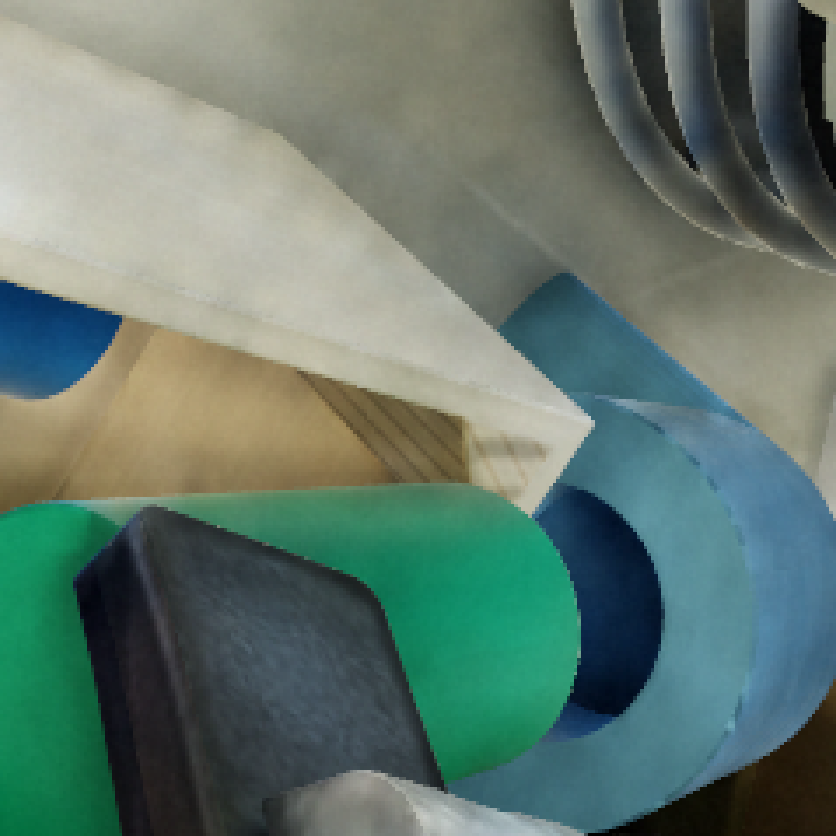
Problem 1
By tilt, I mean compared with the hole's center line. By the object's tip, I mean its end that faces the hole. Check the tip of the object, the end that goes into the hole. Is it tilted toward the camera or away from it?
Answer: Toward the camera
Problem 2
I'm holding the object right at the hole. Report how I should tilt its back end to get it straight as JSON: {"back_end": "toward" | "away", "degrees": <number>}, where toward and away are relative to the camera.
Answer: {"back_end": "toward", "degrees": 6}
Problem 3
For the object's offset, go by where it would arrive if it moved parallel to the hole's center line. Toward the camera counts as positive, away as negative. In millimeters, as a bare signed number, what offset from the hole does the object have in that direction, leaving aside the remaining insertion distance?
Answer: 6
